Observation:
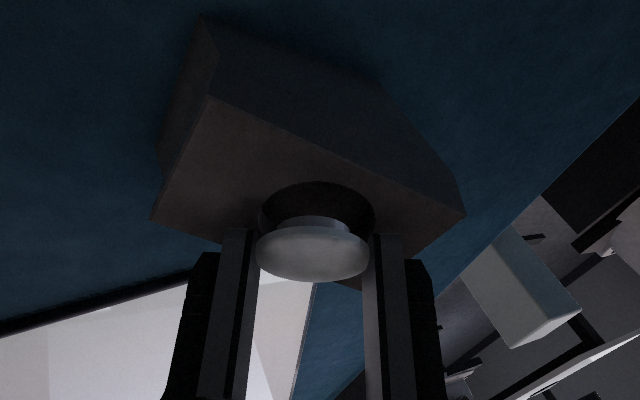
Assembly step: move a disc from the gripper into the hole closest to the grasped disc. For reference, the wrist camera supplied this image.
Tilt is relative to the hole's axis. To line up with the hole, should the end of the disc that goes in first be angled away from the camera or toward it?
away

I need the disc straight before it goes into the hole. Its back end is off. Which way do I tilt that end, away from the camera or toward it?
Toward the camera.

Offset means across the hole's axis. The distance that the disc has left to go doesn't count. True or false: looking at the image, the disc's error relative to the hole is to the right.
False

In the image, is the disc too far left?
Yes

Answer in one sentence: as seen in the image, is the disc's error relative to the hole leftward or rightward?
Its error is leftward.
